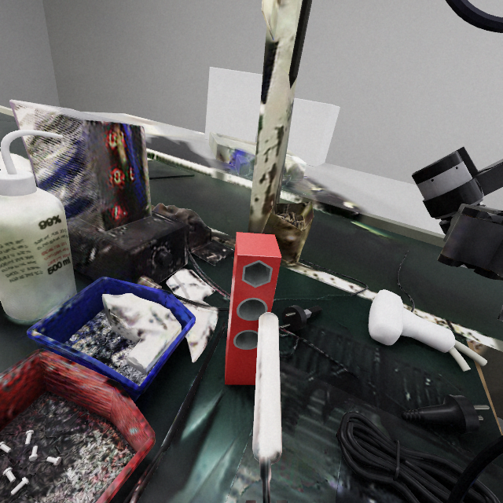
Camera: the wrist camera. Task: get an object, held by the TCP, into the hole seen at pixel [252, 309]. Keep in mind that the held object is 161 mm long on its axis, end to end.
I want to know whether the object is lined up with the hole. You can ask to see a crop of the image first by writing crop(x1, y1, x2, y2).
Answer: crop(210, 280, 320, 390)
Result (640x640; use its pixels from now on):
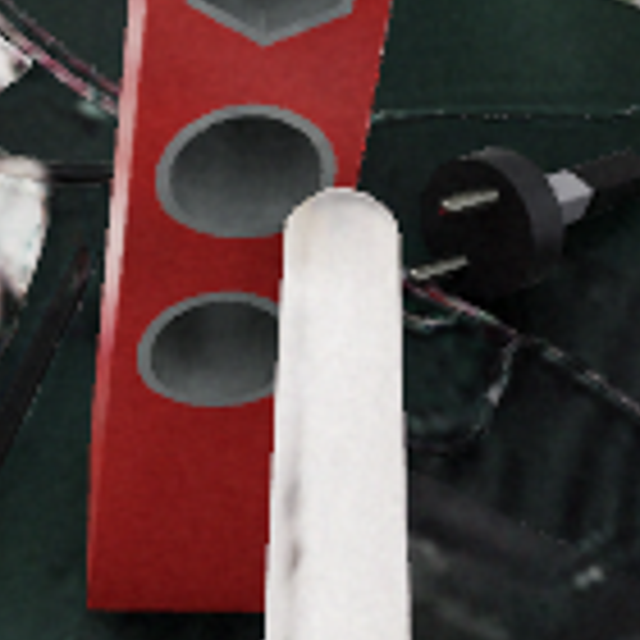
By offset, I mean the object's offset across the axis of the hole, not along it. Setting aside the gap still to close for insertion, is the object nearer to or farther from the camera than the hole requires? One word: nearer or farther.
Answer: farther
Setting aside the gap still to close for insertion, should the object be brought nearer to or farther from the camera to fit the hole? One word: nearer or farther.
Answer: nearer
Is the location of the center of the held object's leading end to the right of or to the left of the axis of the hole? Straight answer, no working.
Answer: right
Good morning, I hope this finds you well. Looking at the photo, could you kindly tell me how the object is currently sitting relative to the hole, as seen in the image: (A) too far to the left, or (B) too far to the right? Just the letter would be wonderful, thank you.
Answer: B
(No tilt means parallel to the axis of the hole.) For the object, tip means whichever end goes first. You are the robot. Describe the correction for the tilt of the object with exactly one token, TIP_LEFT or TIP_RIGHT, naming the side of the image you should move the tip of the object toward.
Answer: TIP_LEFT
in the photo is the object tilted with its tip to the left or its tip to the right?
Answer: right
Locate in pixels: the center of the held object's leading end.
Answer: [341, 219]
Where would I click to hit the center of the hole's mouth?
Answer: [245, 175]
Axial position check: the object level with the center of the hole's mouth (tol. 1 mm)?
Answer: yes
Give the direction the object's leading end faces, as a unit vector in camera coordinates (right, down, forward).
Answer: [0.05, -0.52, 0.85]
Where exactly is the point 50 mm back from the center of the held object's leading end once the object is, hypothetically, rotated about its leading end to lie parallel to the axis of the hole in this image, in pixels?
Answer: [389, 507]
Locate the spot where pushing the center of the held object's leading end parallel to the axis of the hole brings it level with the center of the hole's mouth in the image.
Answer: [340, 216]
